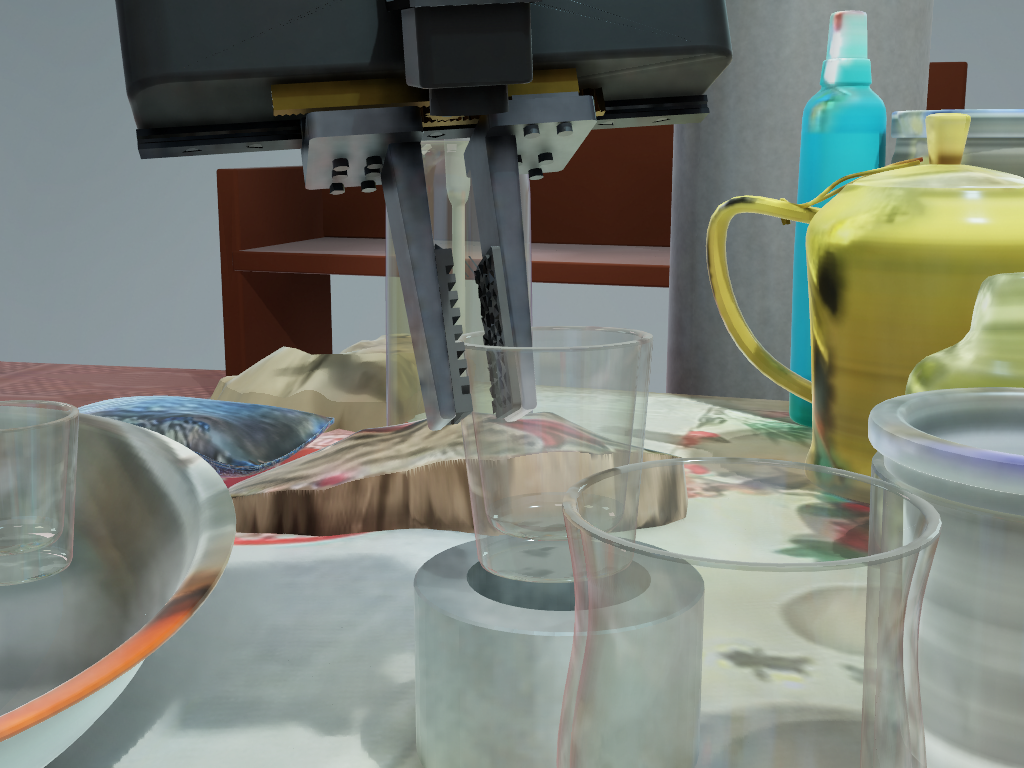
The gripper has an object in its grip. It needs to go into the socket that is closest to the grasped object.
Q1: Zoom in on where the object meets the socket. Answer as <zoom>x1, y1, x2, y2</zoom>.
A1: <zoom>330, 240, 770, 680</zoom>
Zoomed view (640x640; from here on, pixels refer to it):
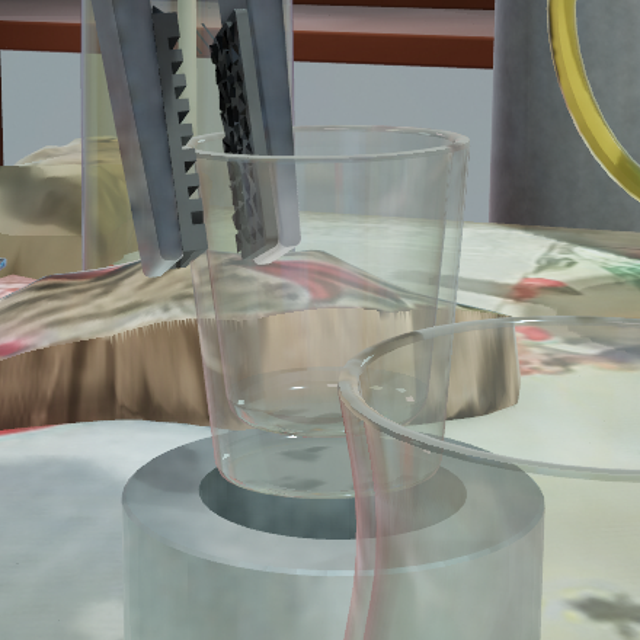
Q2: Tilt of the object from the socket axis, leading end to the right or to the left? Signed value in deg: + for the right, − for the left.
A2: 1
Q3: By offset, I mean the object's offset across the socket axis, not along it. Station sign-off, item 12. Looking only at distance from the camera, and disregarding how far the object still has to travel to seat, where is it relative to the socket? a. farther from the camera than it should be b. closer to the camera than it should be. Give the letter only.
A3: a
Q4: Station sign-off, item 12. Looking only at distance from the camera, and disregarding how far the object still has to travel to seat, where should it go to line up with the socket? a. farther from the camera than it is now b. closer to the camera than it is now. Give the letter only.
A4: b
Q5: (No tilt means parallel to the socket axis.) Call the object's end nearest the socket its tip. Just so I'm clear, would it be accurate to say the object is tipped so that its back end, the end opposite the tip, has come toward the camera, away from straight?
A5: No
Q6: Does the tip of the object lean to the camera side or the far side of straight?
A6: It leans to the camera side, by 3°.
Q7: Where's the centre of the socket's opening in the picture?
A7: [332, 488]
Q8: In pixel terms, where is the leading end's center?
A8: [328, 467]
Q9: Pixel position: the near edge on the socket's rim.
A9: [332, 539]
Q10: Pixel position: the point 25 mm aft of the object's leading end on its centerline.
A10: [325, 323]
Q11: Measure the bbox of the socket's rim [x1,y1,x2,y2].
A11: [199, 445, 466, 539]
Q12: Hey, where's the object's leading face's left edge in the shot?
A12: [216, 469]
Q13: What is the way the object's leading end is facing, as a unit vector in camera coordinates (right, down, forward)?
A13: [0.02, 0.99, 0.15]
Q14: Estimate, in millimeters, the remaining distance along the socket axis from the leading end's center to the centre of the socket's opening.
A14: 3.1 mm
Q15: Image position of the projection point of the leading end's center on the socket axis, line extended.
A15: [332, 471]
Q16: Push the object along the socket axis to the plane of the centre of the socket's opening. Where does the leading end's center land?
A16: [328, 485]
